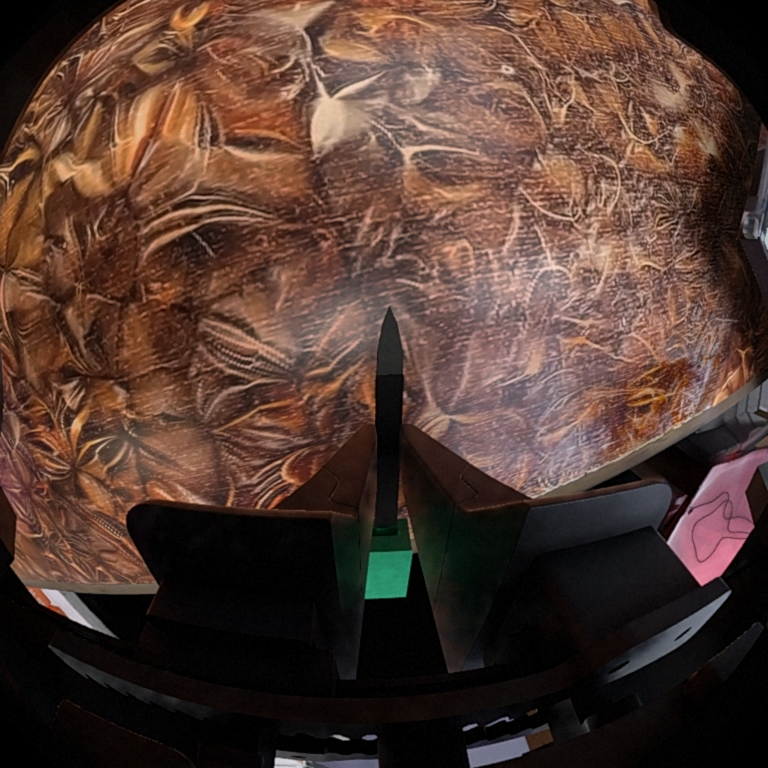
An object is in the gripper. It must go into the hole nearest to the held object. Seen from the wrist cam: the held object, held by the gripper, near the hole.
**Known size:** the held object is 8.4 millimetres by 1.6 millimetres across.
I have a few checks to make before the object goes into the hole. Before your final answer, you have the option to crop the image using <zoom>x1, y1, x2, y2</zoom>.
<zoom>340, 470, 440, 570</zoom>
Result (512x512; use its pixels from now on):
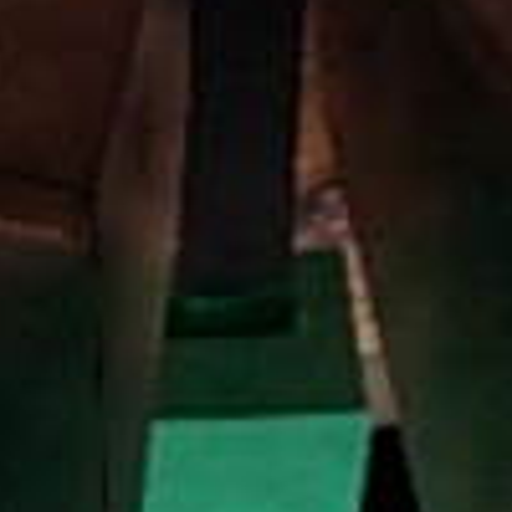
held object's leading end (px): (235, 285)
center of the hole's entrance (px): (231, 317)
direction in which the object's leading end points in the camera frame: [-0.02, 0.93, 0.36]
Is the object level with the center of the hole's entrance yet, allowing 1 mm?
yes
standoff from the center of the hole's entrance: 0.5 mm
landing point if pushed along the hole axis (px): (235, 290)
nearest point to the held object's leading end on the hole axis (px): (232, 313)
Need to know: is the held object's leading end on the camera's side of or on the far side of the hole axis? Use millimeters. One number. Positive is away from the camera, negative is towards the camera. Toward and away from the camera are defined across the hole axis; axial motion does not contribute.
2.6
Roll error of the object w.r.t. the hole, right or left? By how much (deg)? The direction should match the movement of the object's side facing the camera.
right, 9°
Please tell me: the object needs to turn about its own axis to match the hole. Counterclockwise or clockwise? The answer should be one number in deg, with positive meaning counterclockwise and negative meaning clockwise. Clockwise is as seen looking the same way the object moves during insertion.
-9
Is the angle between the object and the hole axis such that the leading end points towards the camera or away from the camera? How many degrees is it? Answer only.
towards, 8°
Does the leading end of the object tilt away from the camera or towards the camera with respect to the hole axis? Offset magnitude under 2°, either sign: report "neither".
towards
